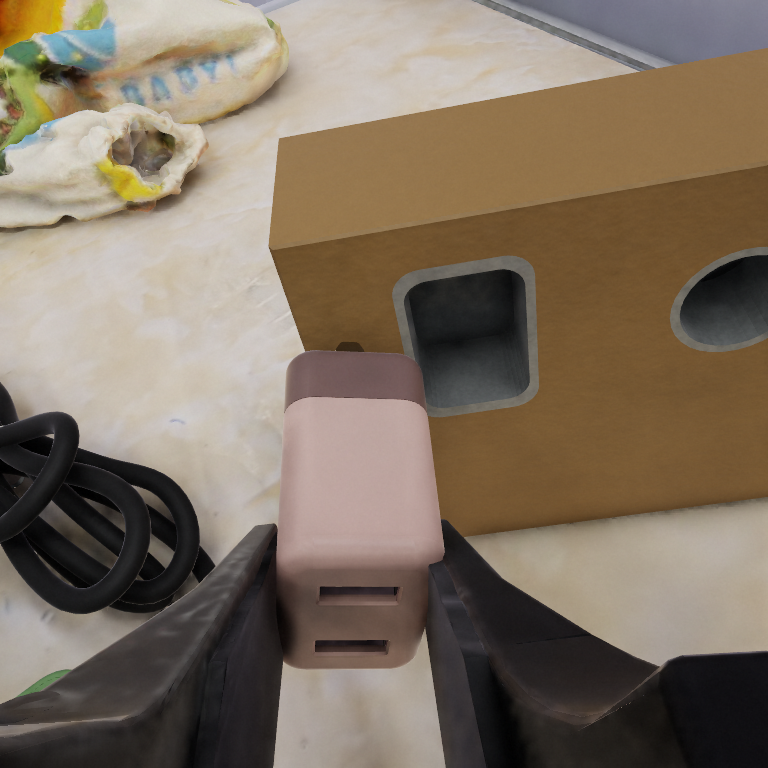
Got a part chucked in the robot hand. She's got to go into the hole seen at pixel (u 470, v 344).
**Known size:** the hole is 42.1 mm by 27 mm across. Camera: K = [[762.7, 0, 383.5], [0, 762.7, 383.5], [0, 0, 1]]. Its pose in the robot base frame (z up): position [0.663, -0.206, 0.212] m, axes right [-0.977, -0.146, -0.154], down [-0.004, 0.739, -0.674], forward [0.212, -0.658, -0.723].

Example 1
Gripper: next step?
Turn the part 16° anticlockwise, as seen from its back end. Move the part 28.5 mm to the right and 6.0 mm further from the camera. Then push it straight in.
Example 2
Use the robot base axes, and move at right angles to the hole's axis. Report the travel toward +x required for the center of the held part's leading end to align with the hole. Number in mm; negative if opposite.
-27.6
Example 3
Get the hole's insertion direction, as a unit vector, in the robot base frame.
[0.19, -0.98, 0.00]
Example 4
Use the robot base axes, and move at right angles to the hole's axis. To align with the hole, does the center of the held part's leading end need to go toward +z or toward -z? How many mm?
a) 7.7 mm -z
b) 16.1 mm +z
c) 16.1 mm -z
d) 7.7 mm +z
a
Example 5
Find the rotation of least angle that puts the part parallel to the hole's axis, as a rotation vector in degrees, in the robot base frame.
[-1, 0, -1]
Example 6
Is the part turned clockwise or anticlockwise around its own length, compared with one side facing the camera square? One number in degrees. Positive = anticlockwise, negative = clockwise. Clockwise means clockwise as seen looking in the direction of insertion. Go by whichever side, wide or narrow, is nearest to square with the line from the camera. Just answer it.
-5
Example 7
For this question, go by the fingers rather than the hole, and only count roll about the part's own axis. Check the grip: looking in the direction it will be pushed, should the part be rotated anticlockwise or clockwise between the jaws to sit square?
It should be rotated anticlockwise between the jaws.
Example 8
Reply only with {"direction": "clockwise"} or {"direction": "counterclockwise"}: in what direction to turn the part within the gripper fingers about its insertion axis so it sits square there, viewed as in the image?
{"direction": "counterclockwise"}
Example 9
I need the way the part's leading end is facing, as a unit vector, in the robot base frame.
[0.20, -0.98, -0.01]
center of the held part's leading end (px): (347, 364)
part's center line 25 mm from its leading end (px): (350, 451)
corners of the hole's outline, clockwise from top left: (400, 285), (524, 265), (530, 395), (425, 410)
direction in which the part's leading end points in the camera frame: [-0.05, -0.71, 0.70]
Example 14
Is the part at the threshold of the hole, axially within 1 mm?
no
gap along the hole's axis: 8.5 mm
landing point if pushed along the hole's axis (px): (347, 338)
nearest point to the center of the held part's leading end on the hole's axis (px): (475, 370)
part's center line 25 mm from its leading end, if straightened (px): (349, 452)
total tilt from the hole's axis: 1°
